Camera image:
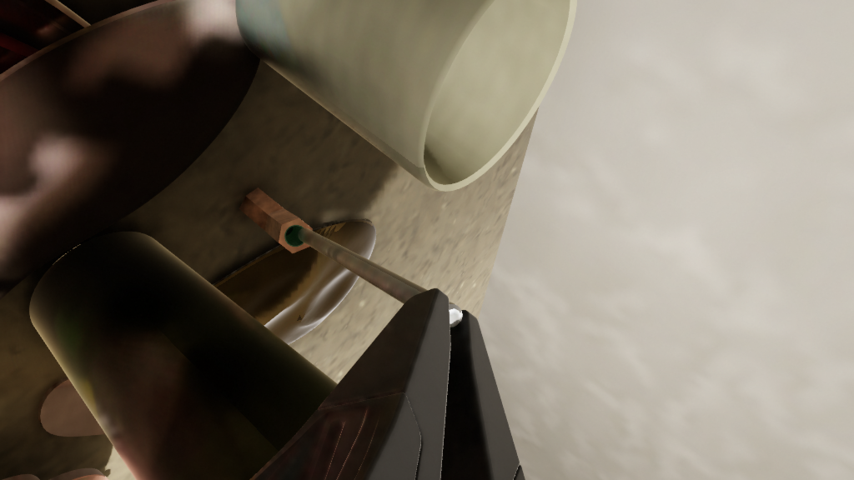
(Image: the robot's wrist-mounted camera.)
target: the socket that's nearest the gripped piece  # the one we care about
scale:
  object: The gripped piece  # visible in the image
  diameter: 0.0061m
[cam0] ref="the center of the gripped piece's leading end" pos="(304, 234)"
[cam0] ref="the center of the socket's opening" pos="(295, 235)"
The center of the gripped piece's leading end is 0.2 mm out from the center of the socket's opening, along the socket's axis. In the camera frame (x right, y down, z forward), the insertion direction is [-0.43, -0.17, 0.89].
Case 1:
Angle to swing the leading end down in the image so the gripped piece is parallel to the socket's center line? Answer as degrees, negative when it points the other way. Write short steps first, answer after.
Leading end at (304, 234)
50 mm back along its center line: (338, 253)
If it were straight, that would be at (336, 257)
The difference has a component of 3.2 px up in the image
At about 2.67 px/mm, that's 3.2 / 2.67 = 1.2 mm
Its back end leans asin(1.2 / 50) = 1° that way, so its leading end points down in the image
Answer: -1

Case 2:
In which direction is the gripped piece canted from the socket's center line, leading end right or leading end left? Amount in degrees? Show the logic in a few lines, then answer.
Leading end at (304, 234)
50 mm back along its center line: (338, 253)
If it were straight, that would be at (336, 257)
The difference has a component of 1.6 px right
At about 2.67 px/mm, that's 1.6 / 2.67 = 0.6 mm
Its back end leans asin(0.6 / 50) = 1° that way, so its leading end points left
Answer: 1° left

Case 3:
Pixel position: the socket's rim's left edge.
(285, 236)

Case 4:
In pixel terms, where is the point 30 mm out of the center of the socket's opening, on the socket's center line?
(312, 248)

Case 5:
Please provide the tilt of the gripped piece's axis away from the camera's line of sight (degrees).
16

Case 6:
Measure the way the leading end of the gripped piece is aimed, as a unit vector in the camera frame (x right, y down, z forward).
[-0.44, -0.15, 0.89]

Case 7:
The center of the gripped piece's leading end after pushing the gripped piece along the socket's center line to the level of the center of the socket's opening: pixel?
(304, 234)
